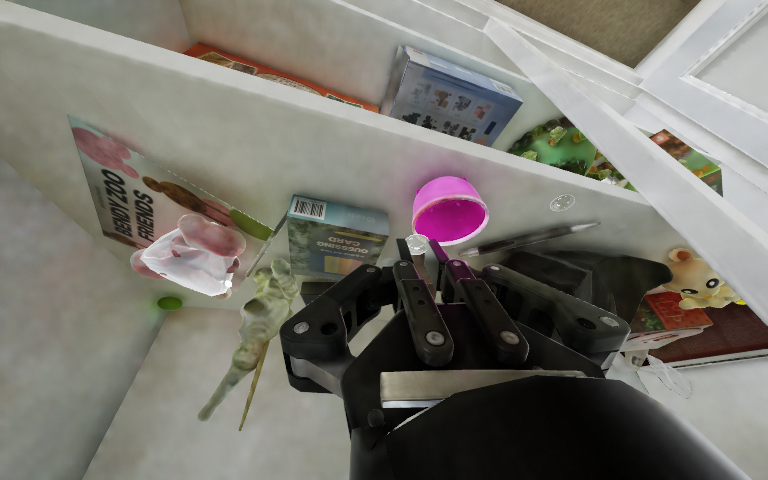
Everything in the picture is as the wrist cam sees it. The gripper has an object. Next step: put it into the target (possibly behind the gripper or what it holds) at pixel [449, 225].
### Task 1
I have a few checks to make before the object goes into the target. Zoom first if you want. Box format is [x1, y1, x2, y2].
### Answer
[260, 160, 500, 400]
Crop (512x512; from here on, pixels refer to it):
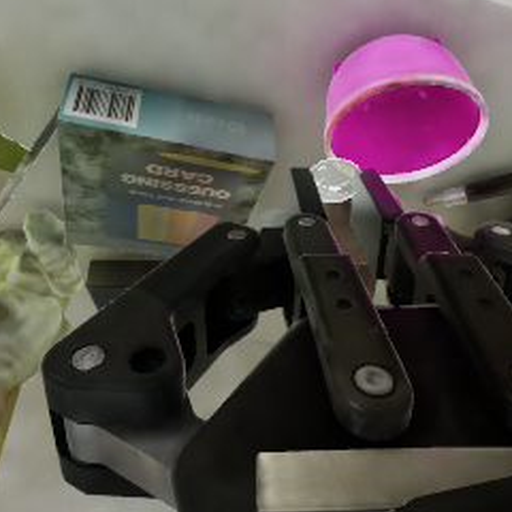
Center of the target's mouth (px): (404,139)
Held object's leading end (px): (332,174)
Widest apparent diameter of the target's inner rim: 156 px
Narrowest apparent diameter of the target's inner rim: 91 px
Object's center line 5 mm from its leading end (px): (334,185)
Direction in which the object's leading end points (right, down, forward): [-0.03, -0.73, 0.68]
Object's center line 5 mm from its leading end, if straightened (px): (334,186)
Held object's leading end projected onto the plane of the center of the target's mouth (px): (328,141)
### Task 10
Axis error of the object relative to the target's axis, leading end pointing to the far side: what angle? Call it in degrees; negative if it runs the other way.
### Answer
7
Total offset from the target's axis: 28 mm
